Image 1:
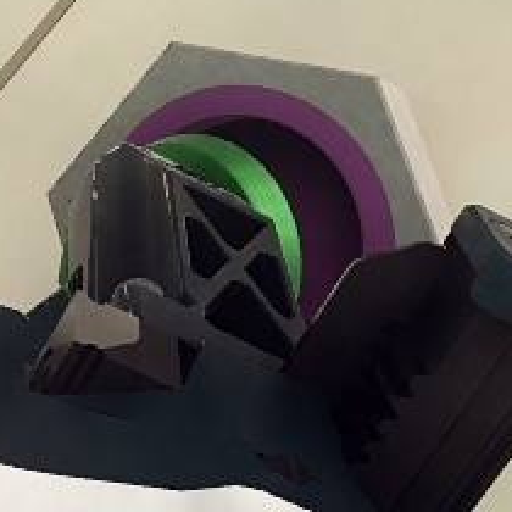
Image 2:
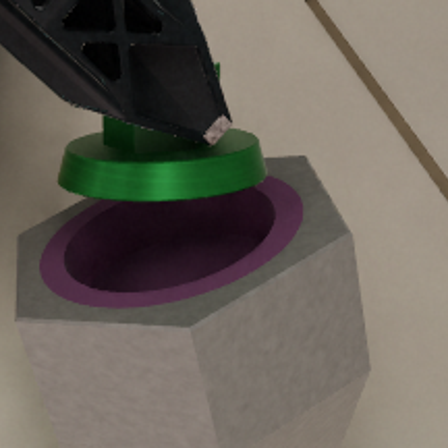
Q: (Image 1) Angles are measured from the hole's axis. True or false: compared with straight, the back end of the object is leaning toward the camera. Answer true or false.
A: false
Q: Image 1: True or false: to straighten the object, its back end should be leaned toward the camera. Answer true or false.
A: true
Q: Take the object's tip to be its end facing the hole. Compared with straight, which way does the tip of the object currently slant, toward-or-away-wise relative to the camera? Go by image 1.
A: Toward the camera
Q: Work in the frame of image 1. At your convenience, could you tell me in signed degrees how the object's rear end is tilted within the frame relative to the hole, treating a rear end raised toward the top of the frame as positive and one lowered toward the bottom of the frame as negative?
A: +4°
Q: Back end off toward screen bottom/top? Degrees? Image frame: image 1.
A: Toward screen top, 4°
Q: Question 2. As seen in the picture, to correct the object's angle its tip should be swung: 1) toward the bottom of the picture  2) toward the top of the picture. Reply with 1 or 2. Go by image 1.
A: 2
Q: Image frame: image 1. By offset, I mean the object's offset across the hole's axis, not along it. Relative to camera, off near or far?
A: Far
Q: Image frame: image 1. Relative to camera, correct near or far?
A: Near
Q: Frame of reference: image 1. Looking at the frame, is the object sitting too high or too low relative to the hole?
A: Too low
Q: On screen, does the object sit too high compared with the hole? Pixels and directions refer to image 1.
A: No
